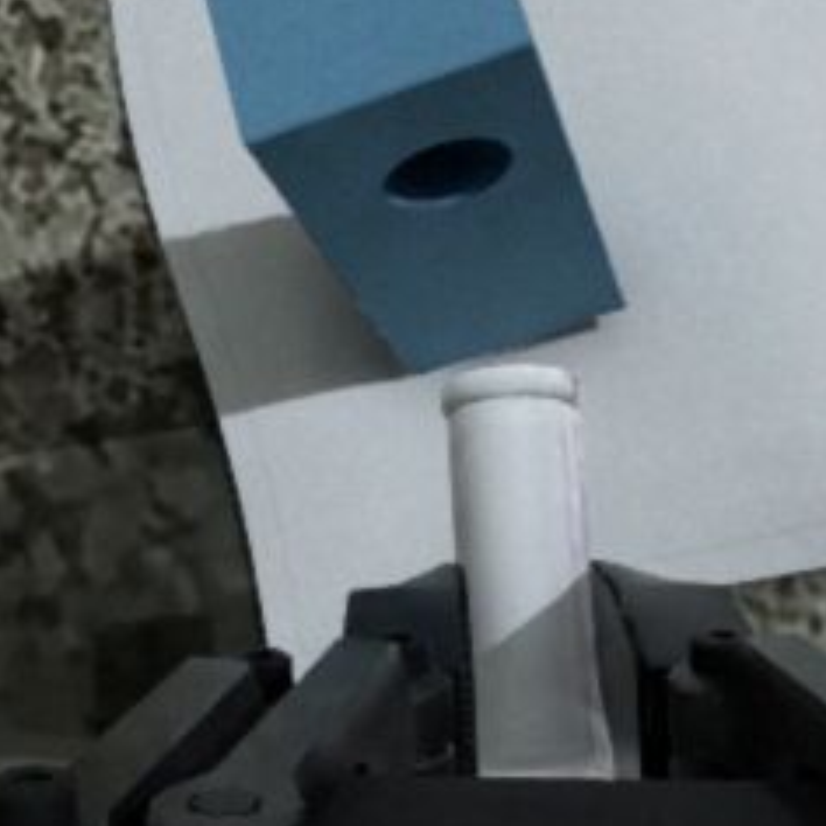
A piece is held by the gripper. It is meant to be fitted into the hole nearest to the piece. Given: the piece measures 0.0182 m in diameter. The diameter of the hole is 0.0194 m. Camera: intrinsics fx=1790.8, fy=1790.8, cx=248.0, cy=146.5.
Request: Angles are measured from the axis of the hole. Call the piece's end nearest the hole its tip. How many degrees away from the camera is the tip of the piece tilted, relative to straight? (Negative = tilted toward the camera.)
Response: -3°

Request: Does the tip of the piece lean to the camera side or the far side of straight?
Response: It leans to the camera side, by 3°.

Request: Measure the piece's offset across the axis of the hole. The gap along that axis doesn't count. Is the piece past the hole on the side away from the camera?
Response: No

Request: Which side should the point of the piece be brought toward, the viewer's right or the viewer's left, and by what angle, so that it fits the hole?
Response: The viewer's left, 13°

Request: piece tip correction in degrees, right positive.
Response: -13

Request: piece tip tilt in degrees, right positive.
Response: 13
